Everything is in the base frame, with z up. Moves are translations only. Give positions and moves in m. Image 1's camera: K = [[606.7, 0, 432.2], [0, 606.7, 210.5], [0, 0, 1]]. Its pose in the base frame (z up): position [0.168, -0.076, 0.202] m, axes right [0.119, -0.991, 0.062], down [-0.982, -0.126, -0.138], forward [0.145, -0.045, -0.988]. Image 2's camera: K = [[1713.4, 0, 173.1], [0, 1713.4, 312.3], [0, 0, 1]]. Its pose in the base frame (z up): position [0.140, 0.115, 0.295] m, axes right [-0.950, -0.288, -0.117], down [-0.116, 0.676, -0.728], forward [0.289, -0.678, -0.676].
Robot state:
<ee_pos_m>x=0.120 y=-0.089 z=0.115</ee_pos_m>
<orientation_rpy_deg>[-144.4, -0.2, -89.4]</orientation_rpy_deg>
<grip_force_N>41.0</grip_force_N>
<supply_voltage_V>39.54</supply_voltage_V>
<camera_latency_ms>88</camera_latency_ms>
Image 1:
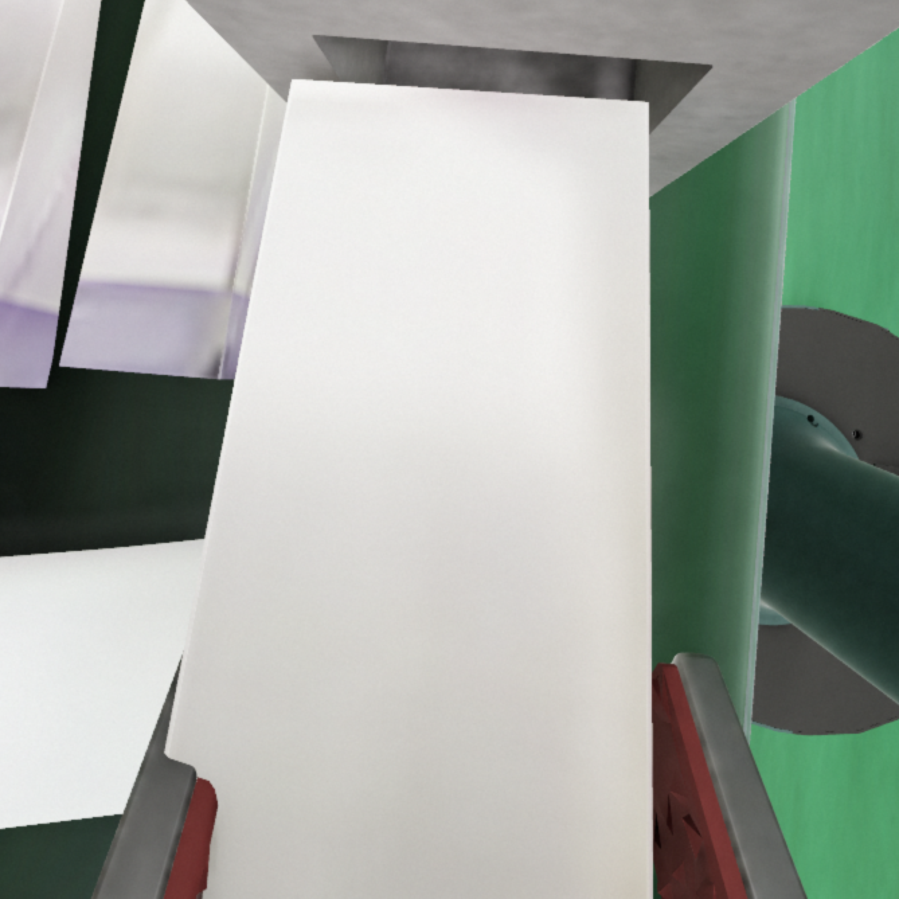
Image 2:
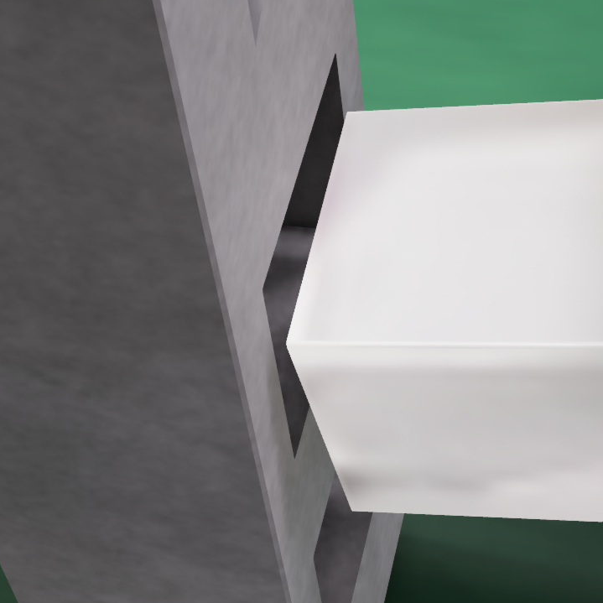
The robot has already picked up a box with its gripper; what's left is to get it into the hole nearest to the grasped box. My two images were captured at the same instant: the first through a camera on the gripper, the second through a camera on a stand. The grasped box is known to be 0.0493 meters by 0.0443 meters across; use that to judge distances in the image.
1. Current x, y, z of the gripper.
x=0.120 y=-0.089 z=0.115
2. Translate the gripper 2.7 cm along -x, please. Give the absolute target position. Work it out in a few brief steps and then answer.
Now at x=0.120 y=-0.089 z=0.115
Move by x=-0.027 y=0.000 z=0.000
x: 0.120 - 0.027 = 0.093
y: -0.089 + 0.000 = -0.089
z: 0.115 + 0.000 = 0.115
Answer: x=0.093 y=-0.089 z=0.115
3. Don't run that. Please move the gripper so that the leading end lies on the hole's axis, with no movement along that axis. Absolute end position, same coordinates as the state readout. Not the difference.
x=0.120 y=-0.093 z=0.122
